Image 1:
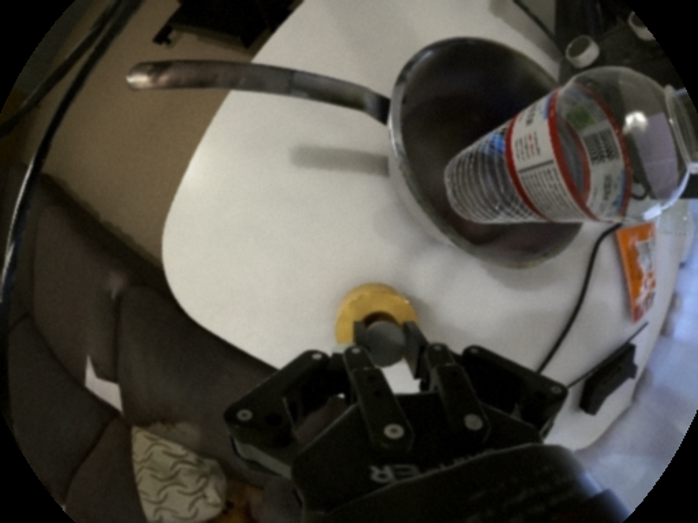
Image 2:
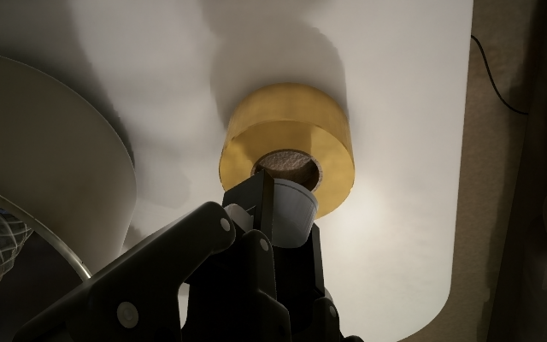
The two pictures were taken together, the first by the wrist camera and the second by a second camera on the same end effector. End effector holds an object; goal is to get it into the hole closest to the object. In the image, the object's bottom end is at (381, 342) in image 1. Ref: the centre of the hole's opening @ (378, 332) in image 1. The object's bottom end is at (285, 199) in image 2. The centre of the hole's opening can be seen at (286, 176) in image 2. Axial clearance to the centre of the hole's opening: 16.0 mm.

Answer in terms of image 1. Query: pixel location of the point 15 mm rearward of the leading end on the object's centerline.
(385, 344)
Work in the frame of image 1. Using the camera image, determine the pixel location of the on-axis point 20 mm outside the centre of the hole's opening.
(381, 343)
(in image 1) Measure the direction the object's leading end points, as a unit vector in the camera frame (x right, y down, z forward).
[-0.03, 0.24, 0.97]
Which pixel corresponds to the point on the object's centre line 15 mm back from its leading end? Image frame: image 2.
(274, 227)
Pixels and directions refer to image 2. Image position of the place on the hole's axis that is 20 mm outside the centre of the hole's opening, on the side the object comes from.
(284, 207)
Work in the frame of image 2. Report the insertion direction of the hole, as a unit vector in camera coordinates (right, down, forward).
[0.06, -0.63, 0.77]
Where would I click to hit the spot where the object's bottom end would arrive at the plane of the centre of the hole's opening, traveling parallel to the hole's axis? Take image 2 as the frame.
(287, 175)
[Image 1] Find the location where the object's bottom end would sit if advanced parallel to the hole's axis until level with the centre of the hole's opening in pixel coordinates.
(378, 333)
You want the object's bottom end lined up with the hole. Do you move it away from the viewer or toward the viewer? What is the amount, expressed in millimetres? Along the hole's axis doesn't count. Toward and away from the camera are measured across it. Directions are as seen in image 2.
away, 0.9 mm
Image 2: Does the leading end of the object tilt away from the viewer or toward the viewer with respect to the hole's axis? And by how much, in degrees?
toward, 13 degrees
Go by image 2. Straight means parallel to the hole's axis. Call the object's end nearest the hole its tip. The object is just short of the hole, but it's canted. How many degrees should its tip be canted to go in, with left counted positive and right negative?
+16°
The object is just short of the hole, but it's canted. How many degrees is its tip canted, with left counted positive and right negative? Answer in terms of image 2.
-16°
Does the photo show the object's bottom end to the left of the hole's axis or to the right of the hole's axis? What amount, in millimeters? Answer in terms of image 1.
right, 0.1 mm
